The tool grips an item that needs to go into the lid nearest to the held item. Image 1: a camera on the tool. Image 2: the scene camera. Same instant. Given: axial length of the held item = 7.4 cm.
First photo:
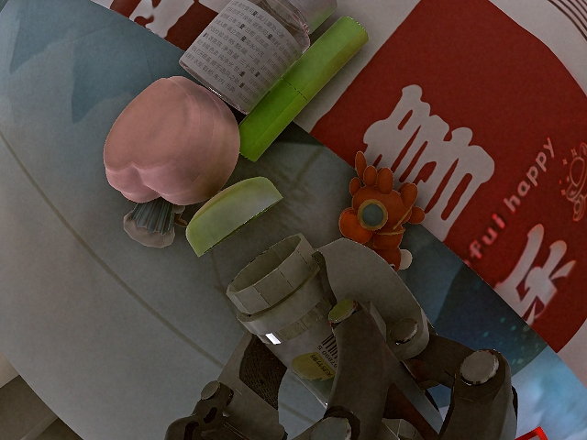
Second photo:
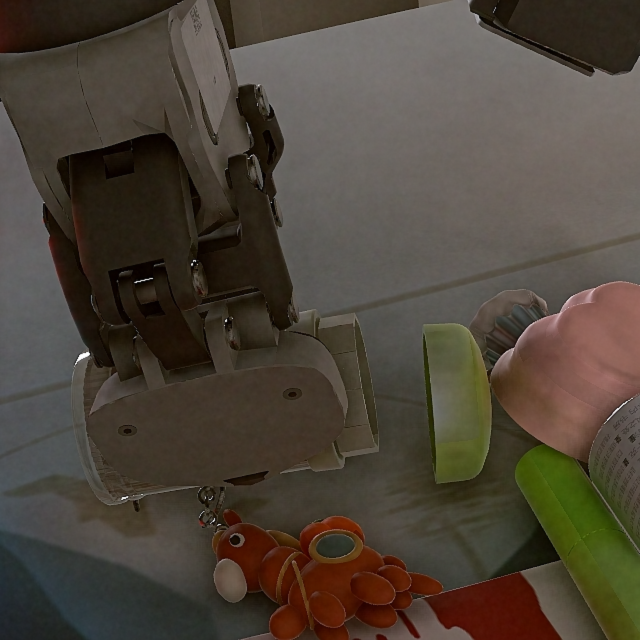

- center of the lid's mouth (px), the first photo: [240, 227]
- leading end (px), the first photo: [264, 262]
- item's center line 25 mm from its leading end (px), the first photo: [301, 310]
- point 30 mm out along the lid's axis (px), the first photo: [281, 284]
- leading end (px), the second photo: [366, 382]
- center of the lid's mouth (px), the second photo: [429, 403]
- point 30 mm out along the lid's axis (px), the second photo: [319, 412]
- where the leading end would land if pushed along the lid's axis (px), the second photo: [428, 377]
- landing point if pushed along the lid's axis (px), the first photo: [239, 227]

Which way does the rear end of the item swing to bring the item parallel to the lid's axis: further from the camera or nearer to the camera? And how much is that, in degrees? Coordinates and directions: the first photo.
6° nearer

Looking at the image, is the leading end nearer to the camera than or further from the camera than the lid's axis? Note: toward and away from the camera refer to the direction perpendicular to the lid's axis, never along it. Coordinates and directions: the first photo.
nearer

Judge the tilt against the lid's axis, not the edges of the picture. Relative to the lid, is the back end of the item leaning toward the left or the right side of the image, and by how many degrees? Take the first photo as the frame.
Toward the right side, 2 degrees
